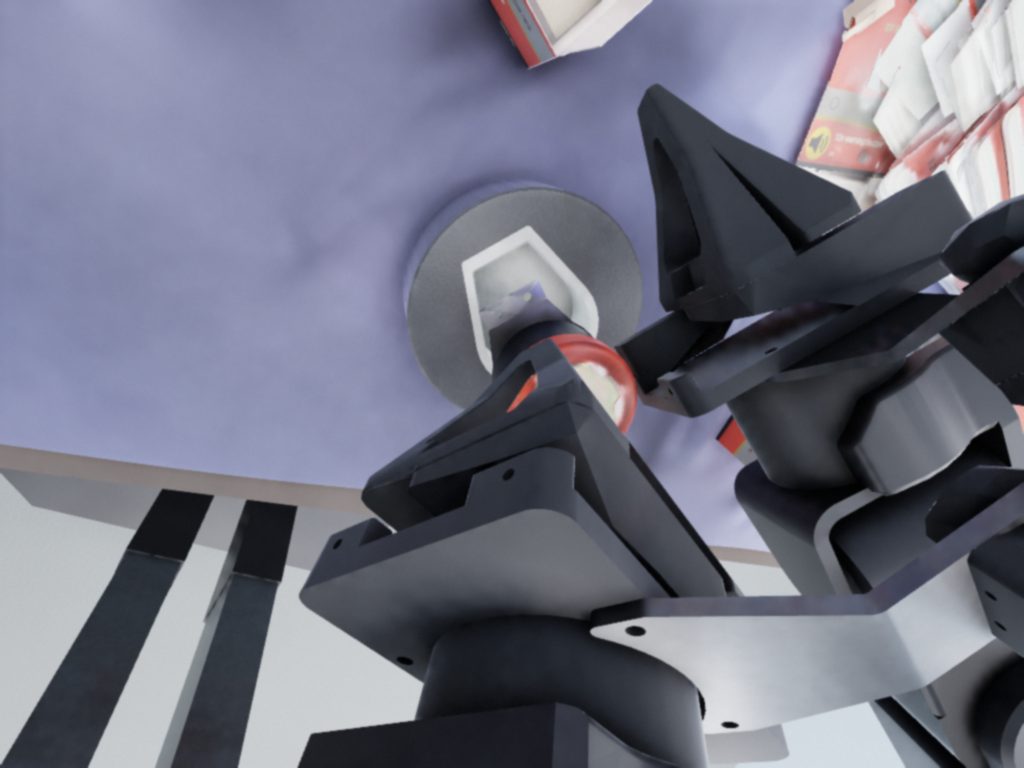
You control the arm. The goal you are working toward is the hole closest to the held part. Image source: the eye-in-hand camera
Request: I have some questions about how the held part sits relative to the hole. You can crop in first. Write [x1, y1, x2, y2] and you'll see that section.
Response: [350, 210, 620, 480]
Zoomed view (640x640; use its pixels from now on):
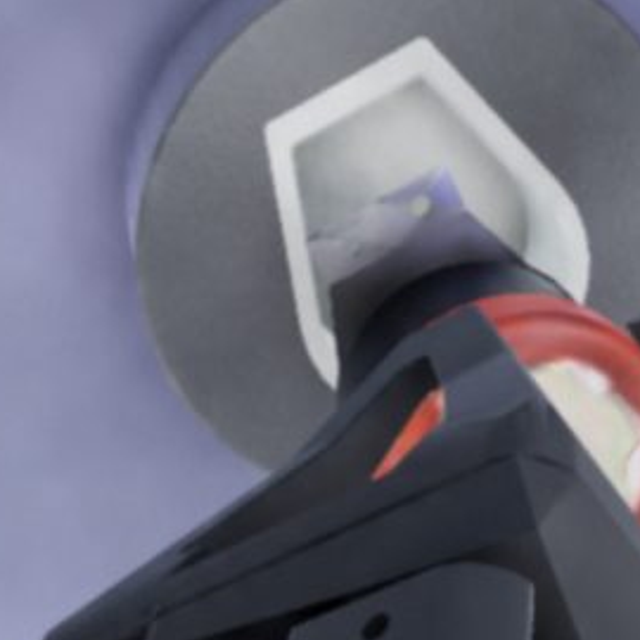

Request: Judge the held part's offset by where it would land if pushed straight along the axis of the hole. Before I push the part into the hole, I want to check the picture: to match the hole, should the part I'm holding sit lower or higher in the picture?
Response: higher

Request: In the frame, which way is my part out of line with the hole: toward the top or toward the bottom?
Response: bottom

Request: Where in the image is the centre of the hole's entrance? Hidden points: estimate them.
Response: (430, 256)

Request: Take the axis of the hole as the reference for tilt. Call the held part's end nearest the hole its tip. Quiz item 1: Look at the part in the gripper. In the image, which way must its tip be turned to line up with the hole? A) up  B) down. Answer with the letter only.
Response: A

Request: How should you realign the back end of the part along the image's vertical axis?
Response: Tilt it down

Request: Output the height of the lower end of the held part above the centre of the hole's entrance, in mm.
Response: 30 mm

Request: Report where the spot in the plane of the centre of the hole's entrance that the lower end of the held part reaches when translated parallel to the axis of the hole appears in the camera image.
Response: (409, 295)

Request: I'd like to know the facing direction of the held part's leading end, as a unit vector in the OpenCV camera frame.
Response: [-0.18, -0.38, 0.91]

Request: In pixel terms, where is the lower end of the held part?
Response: (451, 353)

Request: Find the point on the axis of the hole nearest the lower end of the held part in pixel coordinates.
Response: (475, 311)

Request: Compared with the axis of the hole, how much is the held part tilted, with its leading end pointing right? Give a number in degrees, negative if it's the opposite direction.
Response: 3
